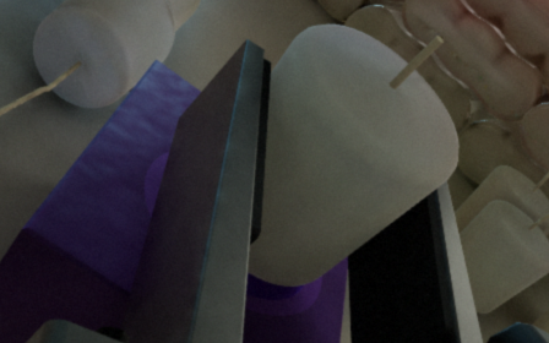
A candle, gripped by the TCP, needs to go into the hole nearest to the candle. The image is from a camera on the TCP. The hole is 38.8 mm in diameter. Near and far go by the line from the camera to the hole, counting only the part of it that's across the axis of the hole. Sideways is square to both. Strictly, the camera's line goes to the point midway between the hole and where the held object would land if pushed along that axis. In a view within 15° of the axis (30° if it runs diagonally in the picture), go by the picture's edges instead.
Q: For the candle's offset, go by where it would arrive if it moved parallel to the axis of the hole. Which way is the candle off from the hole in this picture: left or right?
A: right

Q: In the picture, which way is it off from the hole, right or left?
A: right

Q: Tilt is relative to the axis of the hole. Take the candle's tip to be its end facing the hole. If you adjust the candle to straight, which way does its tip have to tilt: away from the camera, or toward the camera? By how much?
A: Toward the camera, 8 degrees

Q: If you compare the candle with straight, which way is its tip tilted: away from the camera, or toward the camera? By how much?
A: Away from the camera, 8 degrees

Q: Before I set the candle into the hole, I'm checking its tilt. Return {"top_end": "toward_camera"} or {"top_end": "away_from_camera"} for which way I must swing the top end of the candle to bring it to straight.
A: {"top_end": "away_from_camera"}

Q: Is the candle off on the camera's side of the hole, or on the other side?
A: the other side
